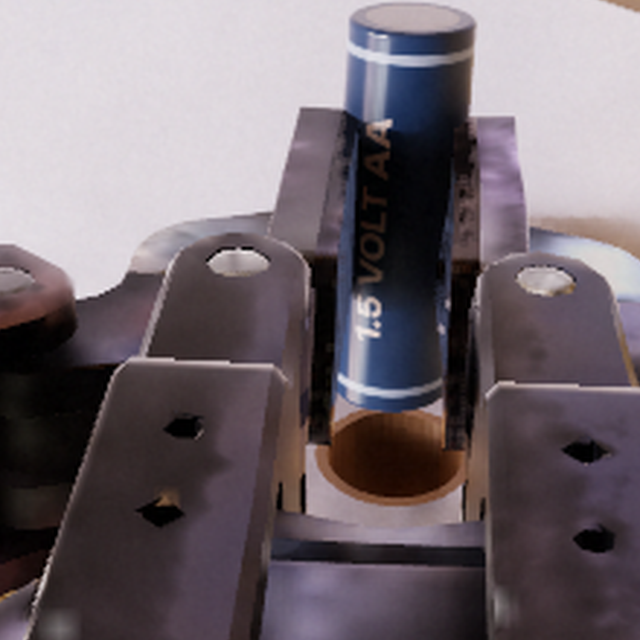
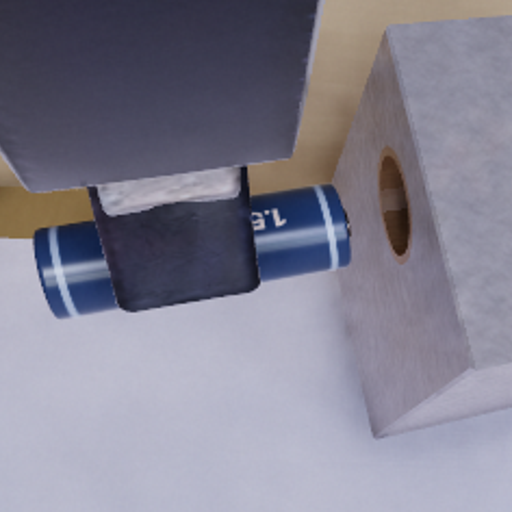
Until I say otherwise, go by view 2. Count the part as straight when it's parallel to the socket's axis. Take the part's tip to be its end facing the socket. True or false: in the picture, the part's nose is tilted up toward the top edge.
True
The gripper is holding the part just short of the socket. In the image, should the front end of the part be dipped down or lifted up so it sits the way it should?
down
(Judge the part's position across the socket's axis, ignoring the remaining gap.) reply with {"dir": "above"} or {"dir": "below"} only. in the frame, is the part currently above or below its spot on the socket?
{"dir": "below"}
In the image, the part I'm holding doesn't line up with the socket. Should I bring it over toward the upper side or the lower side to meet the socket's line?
upper
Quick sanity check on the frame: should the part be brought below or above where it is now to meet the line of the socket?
Above
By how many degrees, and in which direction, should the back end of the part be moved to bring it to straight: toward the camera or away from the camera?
4°, toward the camera
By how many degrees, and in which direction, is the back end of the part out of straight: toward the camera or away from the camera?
4°, away from the camera
